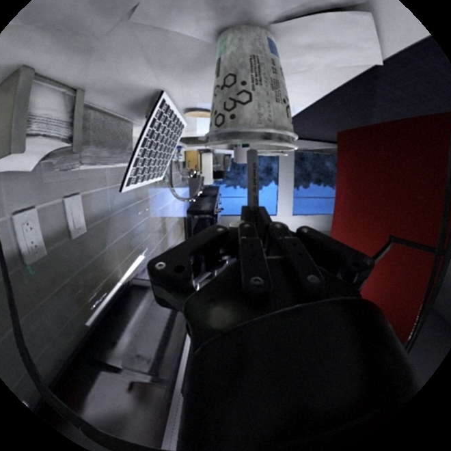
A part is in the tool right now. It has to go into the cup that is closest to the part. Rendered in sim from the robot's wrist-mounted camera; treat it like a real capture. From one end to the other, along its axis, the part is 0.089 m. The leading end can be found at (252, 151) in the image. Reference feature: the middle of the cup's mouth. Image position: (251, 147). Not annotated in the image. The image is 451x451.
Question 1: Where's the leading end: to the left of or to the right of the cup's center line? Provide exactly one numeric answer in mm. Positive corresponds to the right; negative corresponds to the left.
0.6
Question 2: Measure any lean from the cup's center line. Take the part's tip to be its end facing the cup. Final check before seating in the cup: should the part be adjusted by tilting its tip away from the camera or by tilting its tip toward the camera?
It should be adjusted by tilting its tip 23° toward the camera.
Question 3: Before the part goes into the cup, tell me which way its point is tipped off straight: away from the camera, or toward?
Away
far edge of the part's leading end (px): (252, 154)
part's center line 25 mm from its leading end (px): (252, 176)
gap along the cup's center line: 4.3 mm
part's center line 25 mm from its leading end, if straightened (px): (252, 177)
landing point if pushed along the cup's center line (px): (252, 147)
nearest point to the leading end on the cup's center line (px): (251, 151)
